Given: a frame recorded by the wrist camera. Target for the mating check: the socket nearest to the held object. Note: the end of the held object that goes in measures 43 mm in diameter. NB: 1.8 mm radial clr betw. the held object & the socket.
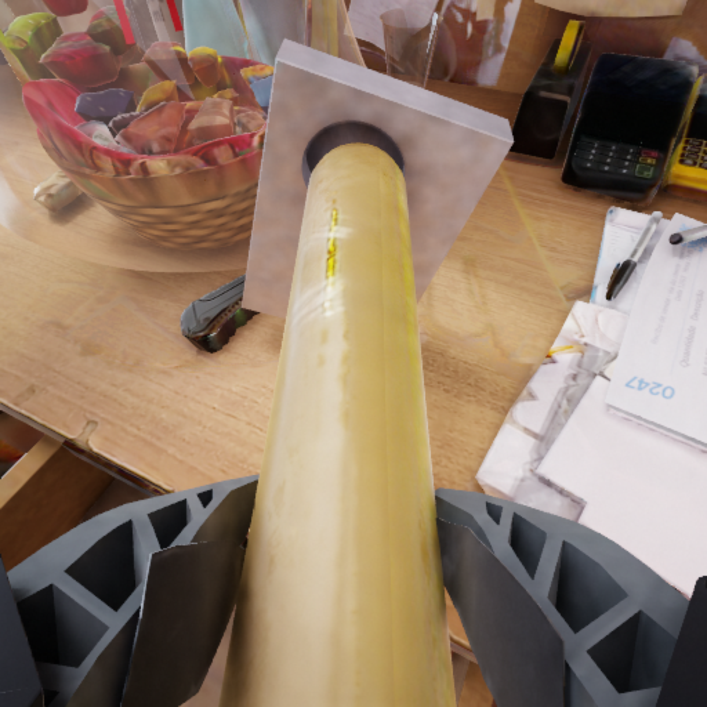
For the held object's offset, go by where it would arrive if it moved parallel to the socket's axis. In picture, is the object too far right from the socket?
Yes
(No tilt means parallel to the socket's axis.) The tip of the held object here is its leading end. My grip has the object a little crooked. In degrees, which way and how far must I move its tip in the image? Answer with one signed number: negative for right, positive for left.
-3°
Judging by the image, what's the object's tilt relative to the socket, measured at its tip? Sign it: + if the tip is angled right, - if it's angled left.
-3°
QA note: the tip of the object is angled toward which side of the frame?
Left
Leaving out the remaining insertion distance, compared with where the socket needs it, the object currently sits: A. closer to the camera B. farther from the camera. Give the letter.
B
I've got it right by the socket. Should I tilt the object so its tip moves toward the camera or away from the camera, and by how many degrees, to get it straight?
Tip toward the camera, 2°
